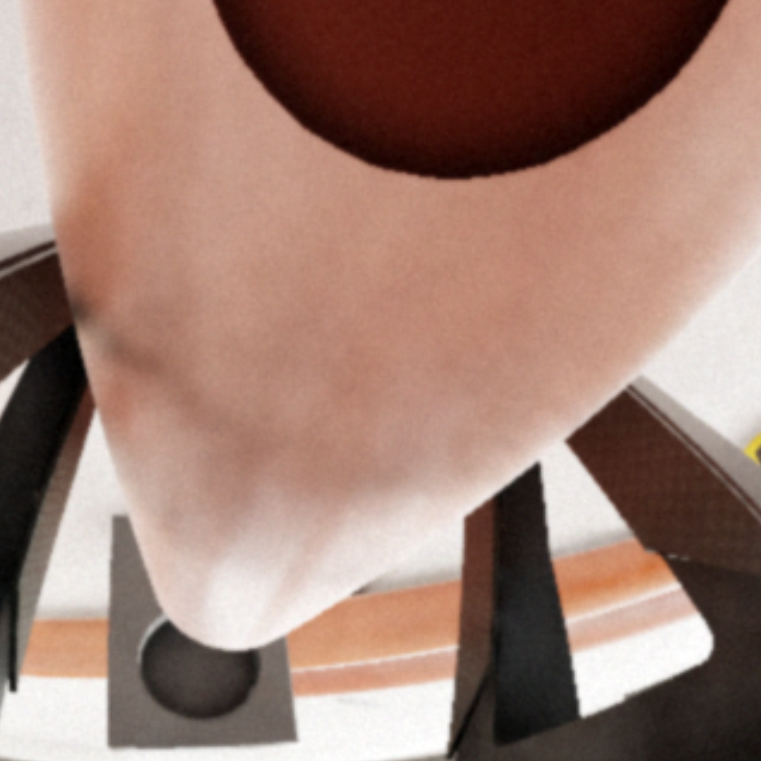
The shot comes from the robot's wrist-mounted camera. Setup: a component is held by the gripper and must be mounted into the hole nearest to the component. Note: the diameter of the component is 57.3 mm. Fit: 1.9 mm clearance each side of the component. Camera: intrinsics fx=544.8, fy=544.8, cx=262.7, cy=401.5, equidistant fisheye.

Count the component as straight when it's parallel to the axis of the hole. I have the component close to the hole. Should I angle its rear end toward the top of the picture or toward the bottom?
Top
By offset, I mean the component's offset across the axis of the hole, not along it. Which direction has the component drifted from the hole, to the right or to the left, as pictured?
It has drifted to the right.
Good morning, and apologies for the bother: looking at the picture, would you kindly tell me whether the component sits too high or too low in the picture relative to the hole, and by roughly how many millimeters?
Too high, by 11 mm
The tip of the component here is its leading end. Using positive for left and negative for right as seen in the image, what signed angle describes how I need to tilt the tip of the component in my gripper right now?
2°
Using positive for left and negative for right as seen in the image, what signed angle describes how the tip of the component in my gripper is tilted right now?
-2°
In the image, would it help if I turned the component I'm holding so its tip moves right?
No
